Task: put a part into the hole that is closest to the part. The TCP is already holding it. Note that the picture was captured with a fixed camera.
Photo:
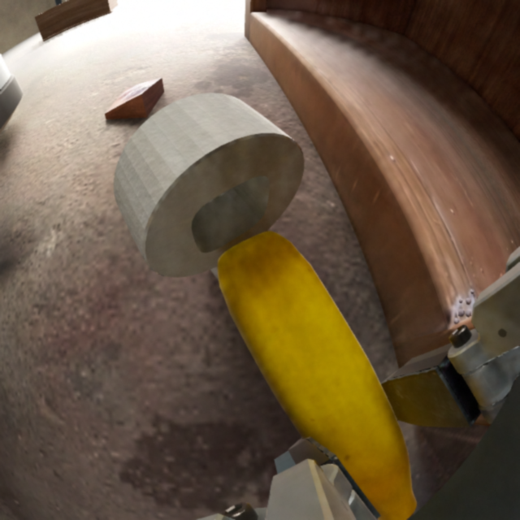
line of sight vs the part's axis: 74°
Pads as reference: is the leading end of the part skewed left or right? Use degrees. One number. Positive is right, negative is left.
0
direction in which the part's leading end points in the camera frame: [-0.49, -0.85, 0.21]
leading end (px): [244, 248]
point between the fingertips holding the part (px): [337, 424]
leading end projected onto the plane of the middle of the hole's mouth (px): [229, 230]
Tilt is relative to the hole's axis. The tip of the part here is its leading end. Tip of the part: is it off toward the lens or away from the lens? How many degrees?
Toward the lens, 4°
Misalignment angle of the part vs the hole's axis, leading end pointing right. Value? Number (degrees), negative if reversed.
9
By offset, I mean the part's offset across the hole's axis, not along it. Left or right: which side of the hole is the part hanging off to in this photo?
left
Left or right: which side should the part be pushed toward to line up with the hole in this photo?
right
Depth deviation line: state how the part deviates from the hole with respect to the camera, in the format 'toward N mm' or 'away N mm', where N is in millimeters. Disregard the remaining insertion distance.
away 6.8 mm
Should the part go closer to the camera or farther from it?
Closer
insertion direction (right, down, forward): [-0.60, -0.75, 0.28]
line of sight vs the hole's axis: 62°
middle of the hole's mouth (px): [233, 217]
